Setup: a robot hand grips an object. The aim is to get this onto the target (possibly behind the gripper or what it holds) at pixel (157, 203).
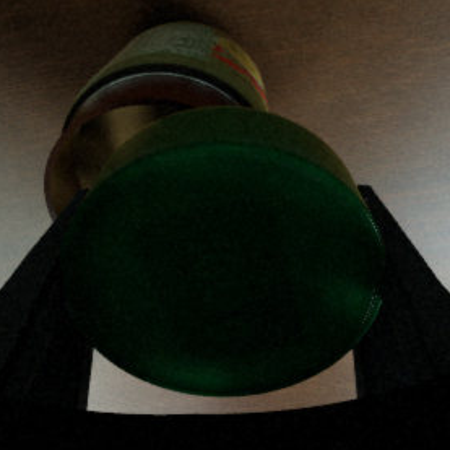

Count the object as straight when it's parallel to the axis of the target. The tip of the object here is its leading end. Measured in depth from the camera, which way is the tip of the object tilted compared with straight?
Away from the camera
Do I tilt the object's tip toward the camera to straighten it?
Yes.
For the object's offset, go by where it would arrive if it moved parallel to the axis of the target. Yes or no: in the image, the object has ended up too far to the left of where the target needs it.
No
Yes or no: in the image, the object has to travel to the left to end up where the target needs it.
Yes
